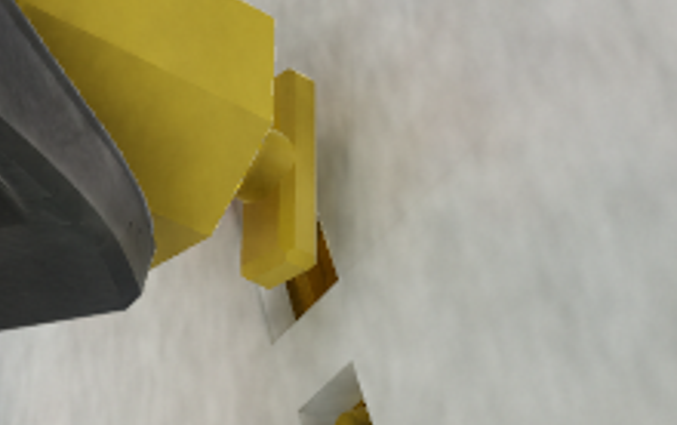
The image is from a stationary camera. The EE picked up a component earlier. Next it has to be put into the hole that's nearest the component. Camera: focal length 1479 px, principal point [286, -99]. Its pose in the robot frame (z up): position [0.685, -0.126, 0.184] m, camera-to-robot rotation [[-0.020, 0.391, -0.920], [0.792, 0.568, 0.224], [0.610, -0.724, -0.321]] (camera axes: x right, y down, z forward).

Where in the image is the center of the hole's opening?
[275, 221]
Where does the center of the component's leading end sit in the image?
[297, 183]
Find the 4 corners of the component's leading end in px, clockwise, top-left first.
[274, 106], [322, 77], [323, 270], [270, 296]
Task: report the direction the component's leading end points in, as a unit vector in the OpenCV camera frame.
[0.75, 0.44, 0.50]
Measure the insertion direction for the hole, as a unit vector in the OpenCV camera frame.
[0.74, 0.45, 0.50]
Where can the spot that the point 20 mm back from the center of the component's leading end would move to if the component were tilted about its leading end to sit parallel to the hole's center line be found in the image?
[126, 100]
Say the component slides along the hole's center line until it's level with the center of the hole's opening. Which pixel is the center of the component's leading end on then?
[320, 194]
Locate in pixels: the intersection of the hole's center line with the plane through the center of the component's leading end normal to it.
[252, 211]
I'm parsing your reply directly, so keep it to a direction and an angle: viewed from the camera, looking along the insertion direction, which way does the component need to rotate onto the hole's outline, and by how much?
counterclockwise 20°
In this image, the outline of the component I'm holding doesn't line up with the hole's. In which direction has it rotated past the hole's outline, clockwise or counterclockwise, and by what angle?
Clockwise, 20°.
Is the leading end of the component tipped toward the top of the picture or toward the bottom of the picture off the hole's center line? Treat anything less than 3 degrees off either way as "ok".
ok
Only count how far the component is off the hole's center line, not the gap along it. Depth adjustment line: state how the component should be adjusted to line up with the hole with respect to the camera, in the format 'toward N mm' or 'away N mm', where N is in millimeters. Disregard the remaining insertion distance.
away 4.7 mm
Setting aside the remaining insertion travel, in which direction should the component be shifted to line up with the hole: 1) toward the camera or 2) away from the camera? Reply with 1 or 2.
2
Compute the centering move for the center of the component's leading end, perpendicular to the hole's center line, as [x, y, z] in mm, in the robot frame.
[-1.6, -0.8, -6.0]
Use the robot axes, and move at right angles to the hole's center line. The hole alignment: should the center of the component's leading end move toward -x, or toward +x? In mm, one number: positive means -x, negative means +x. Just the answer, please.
1.6
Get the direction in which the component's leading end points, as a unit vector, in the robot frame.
[-0.30, 0.95, -0.02]
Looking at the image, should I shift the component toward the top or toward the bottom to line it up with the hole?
Shift it toward the bottom of the image.
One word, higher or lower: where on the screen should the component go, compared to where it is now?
lower
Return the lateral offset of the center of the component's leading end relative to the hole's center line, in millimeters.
6.2 mm
